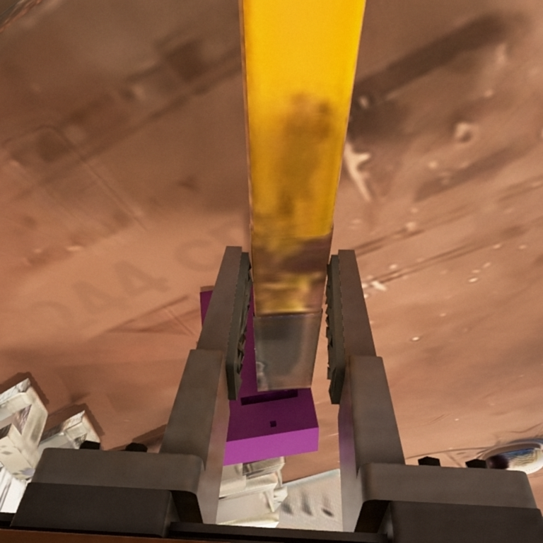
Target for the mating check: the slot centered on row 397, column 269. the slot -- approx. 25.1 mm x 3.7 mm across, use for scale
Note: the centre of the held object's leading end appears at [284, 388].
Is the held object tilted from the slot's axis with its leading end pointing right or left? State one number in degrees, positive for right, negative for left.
-3
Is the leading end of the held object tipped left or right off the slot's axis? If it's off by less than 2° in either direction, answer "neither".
Left
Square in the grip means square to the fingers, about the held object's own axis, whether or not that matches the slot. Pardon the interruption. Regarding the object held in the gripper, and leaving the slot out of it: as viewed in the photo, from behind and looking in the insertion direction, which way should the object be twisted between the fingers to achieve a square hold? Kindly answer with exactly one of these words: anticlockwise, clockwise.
clockwise
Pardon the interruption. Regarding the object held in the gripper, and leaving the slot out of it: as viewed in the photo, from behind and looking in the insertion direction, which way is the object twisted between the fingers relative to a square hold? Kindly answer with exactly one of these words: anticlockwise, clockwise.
anticlockwise
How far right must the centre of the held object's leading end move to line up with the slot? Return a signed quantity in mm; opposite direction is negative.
-6.9
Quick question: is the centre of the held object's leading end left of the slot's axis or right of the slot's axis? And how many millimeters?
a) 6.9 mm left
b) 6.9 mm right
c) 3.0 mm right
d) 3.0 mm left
b
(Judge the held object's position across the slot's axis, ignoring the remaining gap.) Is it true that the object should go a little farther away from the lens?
No
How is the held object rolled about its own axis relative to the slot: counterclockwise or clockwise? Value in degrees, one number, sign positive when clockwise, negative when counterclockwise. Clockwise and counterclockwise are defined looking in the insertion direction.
4
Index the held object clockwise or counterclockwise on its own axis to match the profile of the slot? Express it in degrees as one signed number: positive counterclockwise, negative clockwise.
4
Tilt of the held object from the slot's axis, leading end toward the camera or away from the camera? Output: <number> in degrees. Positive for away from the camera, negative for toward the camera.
1
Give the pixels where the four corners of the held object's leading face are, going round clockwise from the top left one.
[258, 388], [310, 384], [310, 387], [258, 391]
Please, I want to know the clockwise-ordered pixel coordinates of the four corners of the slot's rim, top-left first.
[240, 397], [297, 388], [298, 396], [240, 405]
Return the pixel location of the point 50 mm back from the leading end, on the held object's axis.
[287, 330]
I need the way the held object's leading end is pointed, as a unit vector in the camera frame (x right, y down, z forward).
[0.00, 0.58, 0.81]
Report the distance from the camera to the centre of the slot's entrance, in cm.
22.4 cm
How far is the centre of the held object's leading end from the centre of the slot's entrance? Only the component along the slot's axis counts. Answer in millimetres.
3.9 mm
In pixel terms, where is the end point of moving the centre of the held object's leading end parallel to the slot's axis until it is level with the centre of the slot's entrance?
[284, 391]
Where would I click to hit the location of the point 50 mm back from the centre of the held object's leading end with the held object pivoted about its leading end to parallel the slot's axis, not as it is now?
[278, 328]
